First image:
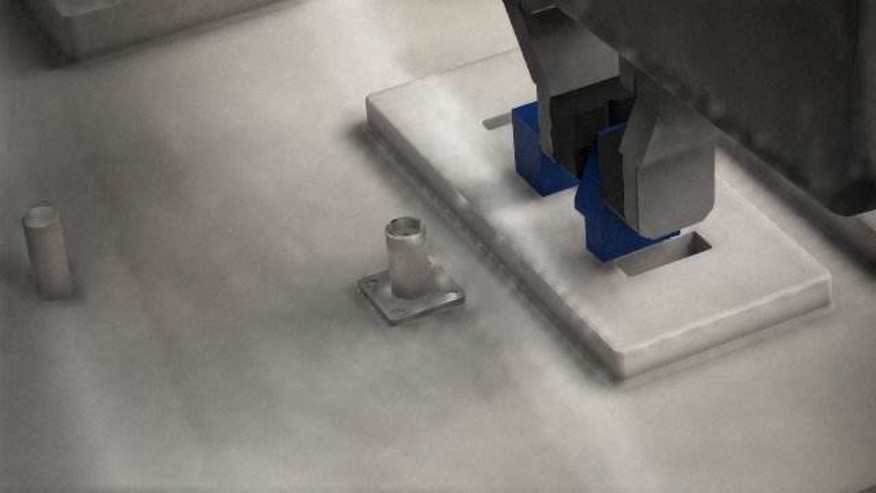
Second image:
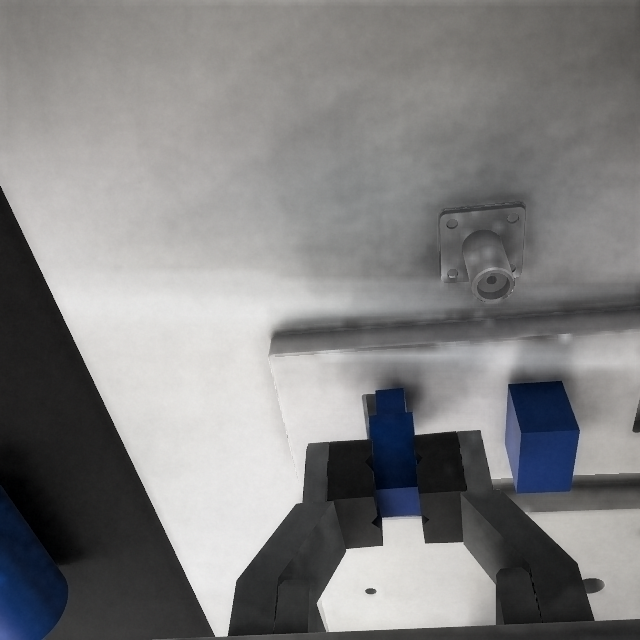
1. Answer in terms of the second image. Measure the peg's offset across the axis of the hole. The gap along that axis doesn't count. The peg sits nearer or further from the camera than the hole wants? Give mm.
Nearer, 4.7 mm.
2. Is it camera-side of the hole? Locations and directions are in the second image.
Yes.
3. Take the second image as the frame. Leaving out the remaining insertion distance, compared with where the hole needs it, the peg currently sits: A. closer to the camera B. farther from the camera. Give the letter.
A
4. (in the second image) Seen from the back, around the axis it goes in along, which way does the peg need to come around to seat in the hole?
Clockwise
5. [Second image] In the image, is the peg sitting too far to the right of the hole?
Yes
